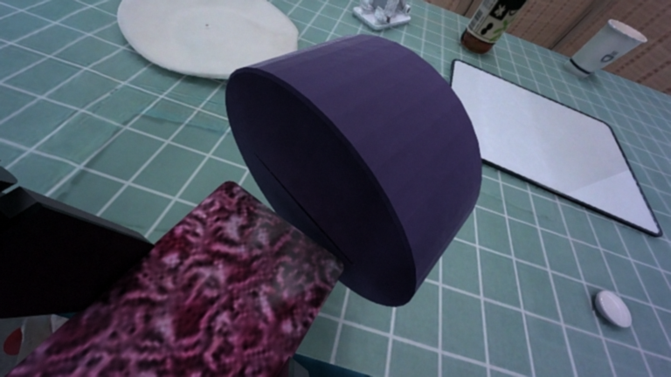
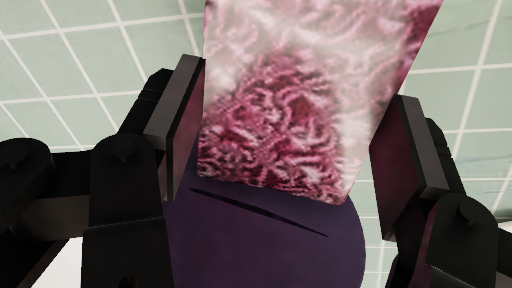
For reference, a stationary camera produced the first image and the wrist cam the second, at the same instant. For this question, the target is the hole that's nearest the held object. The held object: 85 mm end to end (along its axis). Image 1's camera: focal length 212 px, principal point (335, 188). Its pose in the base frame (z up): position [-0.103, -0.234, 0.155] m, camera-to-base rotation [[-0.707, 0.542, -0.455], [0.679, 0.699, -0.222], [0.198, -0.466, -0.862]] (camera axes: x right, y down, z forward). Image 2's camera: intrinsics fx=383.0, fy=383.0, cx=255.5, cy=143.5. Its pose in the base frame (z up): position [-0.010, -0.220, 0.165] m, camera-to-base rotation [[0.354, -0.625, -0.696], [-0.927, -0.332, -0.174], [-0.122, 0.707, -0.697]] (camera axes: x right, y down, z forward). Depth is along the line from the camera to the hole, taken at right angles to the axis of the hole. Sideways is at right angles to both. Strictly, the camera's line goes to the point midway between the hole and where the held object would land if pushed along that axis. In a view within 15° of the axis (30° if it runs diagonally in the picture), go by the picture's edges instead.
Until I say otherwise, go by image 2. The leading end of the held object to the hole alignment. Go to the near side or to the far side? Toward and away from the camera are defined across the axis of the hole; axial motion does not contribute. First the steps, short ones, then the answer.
Image 2: leading end at (269, 190), hole at (260, 211)
Image 1: leading end at (286, 220), hole at (300, 206)
Let g be the gap along the axis, d the offset away from image 2's camera, and s the offset to the right in image 2
s ≈ -1.8 mm
In image 2 it looks 8.4 mm out along the axis: 0.61 g + 0.79 d + 0.01 s = 8.4
In image 1 it looks 7.3 mm out along the axis: 0.96 g + 0.29 d - 0.03 s = 7.3
Solving: g = 5.6 mm, d = 6.3 mm
So: Near side

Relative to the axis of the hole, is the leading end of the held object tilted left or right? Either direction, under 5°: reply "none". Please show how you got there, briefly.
Leading end at (269, 190)
50 mm back along its center line: (298, 82)
If it were straight, that would be at (335, 96)
The difference has a component of 38.3 px left
At about 3.47 px/mm, that's 38.3 / 3.47 = 11.0 mm
Its back end leans asin(11.0 / 50) = 13° that way, so its leading end points right
So: Right
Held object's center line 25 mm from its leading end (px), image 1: (236, 279)
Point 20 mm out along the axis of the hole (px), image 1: (251, 242)
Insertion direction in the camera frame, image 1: [0.71, -0.54, 0.46]
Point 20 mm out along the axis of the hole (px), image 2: (282, 181)
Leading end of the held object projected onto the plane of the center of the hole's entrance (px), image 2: (264, 198)
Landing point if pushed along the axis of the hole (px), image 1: (298, 211)

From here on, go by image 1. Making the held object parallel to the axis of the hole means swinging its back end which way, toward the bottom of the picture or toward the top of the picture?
Up

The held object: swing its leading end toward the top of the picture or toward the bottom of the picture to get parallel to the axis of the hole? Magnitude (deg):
Down, 13°
